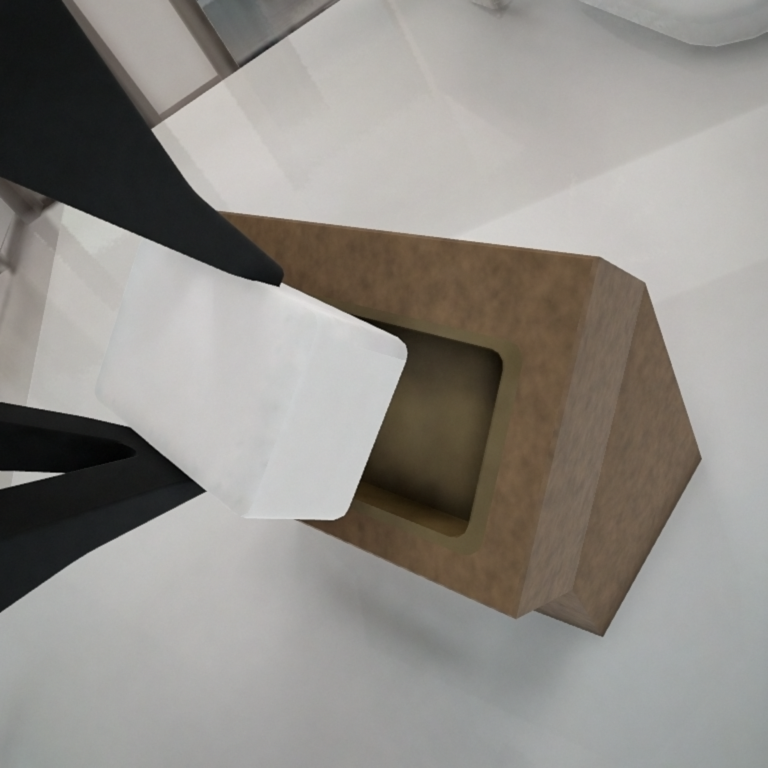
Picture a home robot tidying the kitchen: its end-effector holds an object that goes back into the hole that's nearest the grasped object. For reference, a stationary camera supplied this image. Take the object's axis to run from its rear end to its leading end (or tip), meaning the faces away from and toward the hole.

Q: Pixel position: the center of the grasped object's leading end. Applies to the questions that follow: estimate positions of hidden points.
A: (285, 378)

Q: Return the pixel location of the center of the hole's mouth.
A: (363, 407)

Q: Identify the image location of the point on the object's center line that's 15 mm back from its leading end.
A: (222, 365)

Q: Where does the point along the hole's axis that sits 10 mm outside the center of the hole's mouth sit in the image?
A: (331, 406)

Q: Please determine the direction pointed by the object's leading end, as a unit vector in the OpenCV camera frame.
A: [0.63, 0.16, 0.76]

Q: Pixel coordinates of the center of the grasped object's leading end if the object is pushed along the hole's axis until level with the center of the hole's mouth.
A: (333, 382)

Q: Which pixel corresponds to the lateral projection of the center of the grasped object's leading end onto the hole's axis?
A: (316, 406)

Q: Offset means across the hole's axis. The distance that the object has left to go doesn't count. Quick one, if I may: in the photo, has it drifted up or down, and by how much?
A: Up, 4.8 mm

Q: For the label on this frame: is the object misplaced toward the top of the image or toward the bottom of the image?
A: Top

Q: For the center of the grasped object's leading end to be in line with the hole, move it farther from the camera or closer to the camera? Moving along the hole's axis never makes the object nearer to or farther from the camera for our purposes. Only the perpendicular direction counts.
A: closer

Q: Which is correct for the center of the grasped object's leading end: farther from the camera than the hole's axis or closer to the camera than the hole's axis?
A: farther

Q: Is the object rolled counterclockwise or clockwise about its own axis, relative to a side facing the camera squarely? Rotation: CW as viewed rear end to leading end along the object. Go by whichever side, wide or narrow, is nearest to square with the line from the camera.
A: clockwise

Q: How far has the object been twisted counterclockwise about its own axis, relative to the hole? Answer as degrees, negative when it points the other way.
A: -8

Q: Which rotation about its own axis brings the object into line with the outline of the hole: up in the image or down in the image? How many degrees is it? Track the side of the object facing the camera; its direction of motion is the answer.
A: 8° up
